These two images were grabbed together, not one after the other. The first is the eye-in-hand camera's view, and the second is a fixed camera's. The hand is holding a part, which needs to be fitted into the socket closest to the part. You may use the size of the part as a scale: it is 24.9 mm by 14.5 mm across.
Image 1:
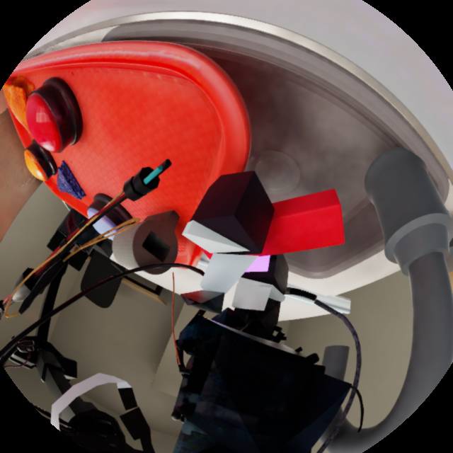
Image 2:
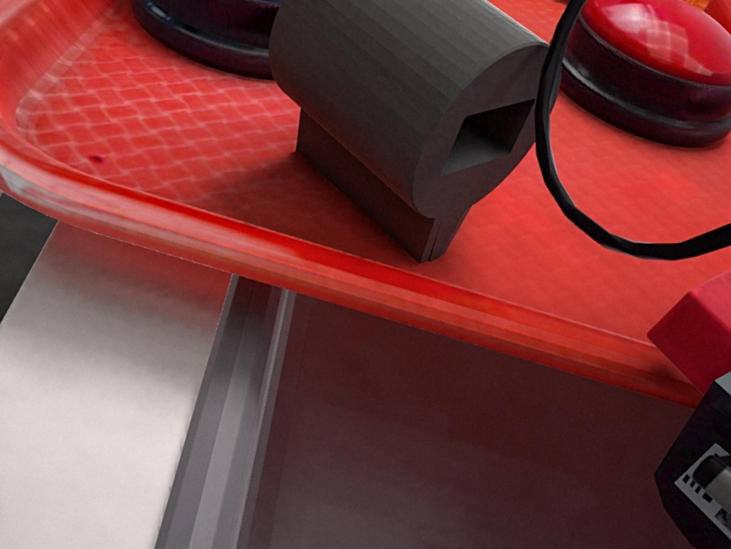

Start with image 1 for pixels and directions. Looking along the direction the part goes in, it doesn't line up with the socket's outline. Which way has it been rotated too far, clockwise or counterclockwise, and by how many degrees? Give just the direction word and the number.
clockwise 9

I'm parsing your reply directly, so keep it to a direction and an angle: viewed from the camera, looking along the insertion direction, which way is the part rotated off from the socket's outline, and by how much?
clockwise 9°

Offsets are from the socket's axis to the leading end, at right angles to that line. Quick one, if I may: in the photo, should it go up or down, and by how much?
Down, 3.1 mm

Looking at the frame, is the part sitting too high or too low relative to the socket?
Too high

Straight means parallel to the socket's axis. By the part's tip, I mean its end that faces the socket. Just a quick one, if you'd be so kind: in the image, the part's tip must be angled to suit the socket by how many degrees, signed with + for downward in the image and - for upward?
-6°

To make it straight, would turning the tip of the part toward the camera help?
No

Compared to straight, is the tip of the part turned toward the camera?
Yes

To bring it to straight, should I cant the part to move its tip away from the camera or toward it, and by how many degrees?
Tip away from the camera, 4°
